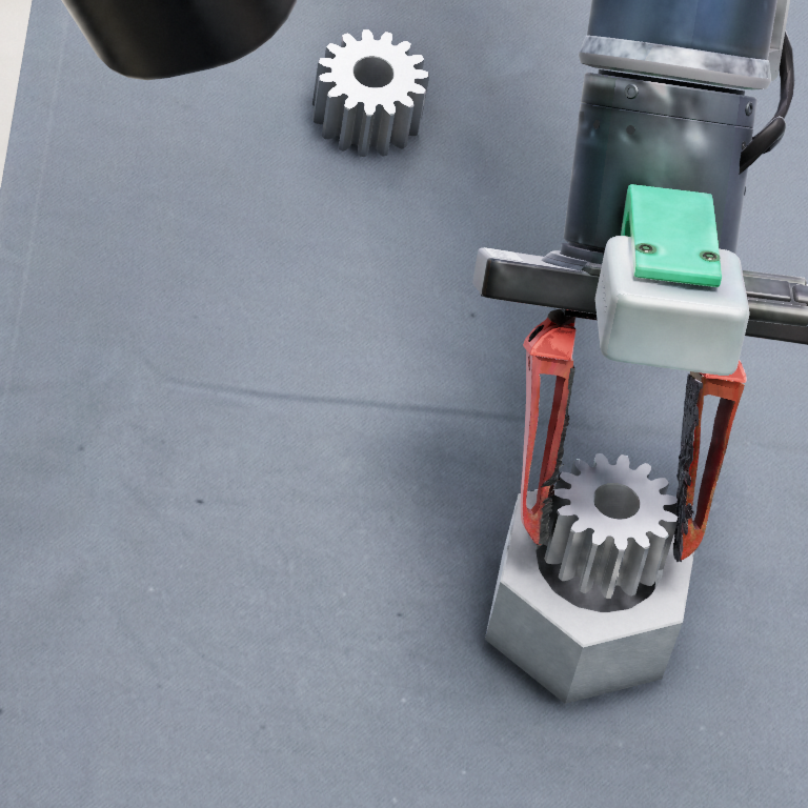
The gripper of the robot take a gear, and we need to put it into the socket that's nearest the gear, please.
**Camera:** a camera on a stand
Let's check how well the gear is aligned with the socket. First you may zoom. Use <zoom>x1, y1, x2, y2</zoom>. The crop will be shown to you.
<zoom>500, 470, 710, 680</zoom>
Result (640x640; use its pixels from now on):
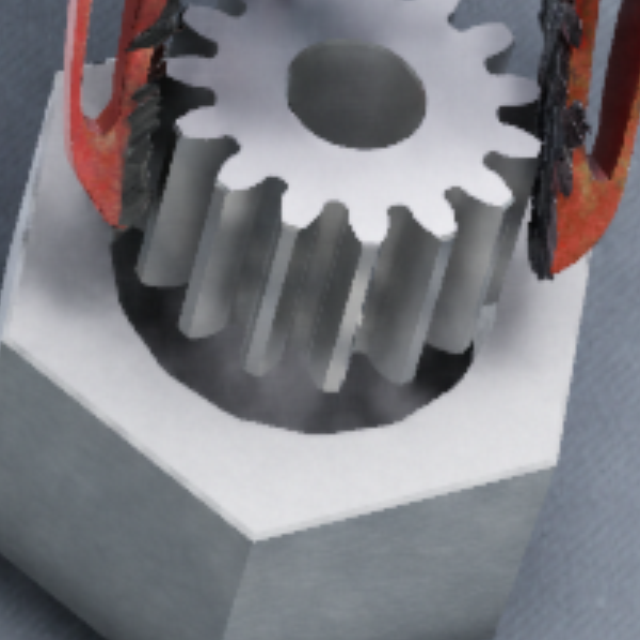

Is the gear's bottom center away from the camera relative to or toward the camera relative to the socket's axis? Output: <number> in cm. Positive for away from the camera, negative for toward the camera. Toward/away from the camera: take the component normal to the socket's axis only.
0.05

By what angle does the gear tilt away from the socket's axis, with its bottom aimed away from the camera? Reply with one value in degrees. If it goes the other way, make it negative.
-7.9
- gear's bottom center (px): (314, 242)
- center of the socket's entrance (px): (304, 263)
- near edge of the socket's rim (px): (255, 424)
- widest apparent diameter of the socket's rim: 394 px
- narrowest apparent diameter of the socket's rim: 328 px
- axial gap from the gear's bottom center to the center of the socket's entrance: 0.40 cm
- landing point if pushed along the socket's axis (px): (308, 260)
